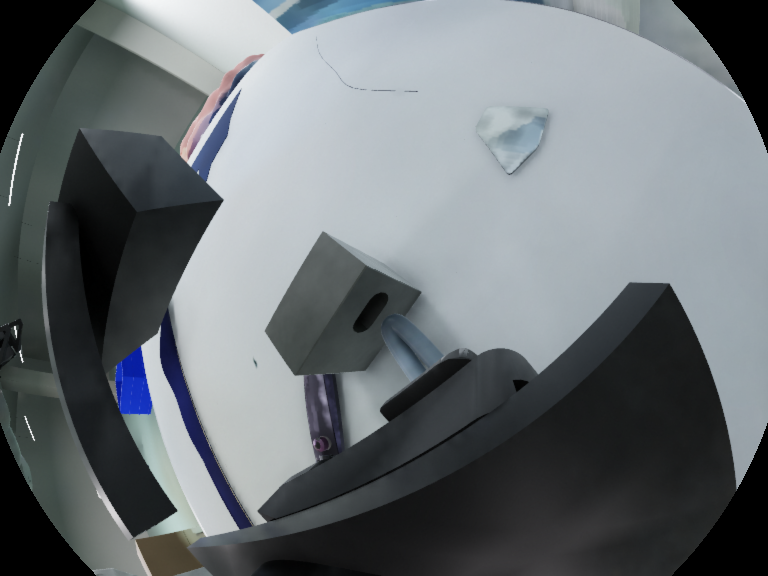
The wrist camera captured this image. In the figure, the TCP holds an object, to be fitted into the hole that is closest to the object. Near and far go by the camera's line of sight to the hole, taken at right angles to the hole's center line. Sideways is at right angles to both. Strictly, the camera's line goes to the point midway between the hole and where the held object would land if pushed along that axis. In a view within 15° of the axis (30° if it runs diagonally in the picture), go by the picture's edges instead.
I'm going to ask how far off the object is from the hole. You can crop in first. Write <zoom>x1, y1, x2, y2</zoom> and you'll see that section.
<zoom>310, 260, 450, 400</zoom>
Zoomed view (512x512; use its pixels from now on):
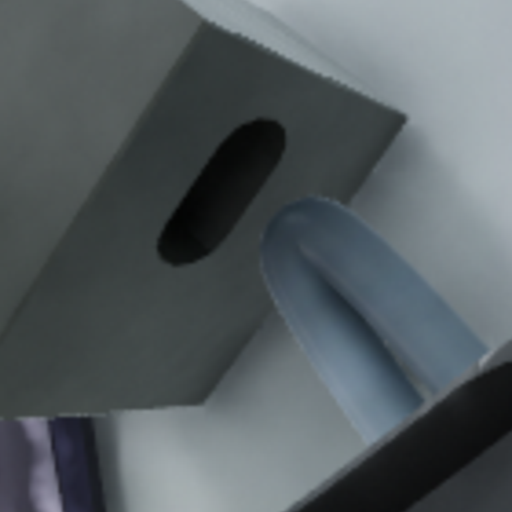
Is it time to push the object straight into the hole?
No. Swing the object's back end 10 degrees toward the top of the picture and 9 degrees toward the viewer, pivoting on its leading end. Move the object 3 mm toward the bottom of the picture. Then guide it straight in.
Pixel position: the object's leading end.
(280, 210)
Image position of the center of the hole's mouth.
(222, 194)
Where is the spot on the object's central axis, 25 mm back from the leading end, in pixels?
(400, 362)
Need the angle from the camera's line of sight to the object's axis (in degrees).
73 degrees
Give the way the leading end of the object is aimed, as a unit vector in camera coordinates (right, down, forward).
[-0.59, -0.72, 0.38]
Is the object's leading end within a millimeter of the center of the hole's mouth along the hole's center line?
No
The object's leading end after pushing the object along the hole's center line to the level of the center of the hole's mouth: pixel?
(240, 176)
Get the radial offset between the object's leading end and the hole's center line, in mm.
3 mm
